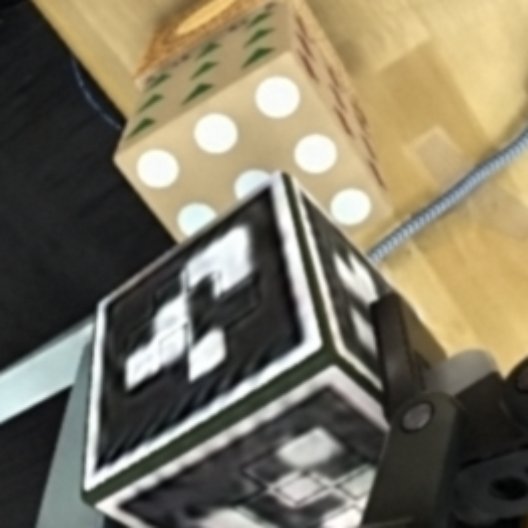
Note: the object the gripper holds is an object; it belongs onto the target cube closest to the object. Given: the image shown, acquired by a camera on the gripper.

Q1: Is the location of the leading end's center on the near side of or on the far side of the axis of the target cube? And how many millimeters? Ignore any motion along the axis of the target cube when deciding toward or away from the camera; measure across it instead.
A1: 12.3 mm to the far side
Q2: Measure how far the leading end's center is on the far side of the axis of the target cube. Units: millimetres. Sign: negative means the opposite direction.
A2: 12.3
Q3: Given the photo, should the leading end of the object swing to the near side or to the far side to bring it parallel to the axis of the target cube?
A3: Far side
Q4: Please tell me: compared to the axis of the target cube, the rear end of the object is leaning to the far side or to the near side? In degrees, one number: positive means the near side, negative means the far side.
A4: -4.9
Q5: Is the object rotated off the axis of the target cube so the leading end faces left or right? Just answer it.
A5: Left
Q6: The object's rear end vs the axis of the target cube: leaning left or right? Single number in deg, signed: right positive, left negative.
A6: 5.4
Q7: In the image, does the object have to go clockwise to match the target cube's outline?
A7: Yes.
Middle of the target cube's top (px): (256, 189)
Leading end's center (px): (259, 308)
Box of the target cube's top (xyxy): [112, 53, 395, 305]
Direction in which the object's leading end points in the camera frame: [-0.13, -0.54, 0.83]
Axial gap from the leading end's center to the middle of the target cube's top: 36.2 mm
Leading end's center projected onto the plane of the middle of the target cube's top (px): (258, 229)
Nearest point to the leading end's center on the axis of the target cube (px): (256, 264)
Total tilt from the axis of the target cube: 7.3°
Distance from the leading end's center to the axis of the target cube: 12.3 mm
